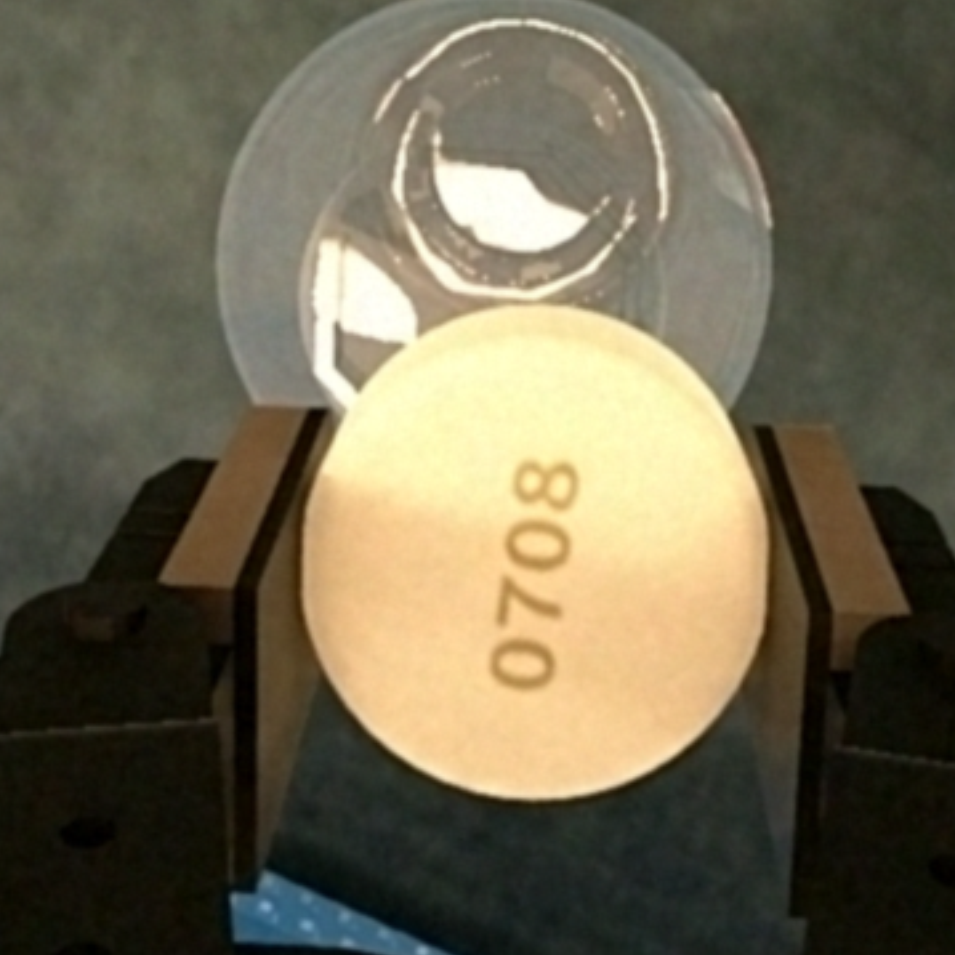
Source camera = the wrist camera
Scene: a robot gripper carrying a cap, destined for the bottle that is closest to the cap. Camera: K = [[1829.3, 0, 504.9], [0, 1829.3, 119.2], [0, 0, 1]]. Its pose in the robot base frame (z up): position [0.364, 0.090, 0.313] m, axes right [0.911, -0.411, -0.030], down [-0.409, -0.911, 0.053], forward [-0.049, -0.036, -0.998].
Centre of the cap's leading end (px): (536, 512)
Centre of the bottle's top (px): (478, 315)
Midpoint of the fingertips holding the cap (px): (534, 553)
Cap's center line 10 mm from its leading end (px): (535, 549)
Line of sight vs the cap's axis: 16°
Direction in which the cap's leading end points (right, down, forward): [0.03, -0.07, 1.00]
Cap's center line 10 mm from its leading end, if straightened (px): (534, 546)
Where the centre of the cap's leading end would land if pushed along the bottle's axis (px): (537, 489)
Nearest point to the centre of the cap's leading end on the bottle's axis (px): (474, 329)

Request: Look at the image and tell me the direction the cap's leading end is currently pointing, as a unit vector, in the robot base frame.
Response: [0.00, 0.02, -1.00]

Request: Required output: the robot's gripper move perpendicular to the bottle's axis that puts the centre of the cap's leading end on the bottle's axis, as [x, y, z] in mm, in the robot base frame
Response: [1.6, 16.2, 0.0]

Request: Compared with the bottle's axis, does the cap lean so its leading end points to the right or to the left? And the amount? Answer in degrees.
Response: 0°

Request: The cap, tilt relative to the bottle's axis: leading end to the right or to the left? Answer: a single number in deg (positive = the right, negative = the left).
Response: 0

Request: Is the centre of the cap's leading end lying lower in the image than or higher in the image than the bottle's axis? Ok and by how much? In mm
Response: Lower, 15.5 mm

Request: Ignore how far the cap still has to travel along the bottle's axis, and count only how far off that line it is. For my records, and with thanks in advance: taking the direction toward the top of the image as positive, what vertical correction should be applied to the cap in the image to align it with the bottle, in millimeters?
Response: +15.5 mm

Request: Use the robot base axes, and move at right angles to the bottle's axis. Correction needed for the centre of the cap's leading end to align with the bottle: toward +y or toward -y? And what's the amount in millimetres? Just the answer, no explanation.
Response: +y, 16.2 mm
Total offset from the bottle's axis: 16.3 mm
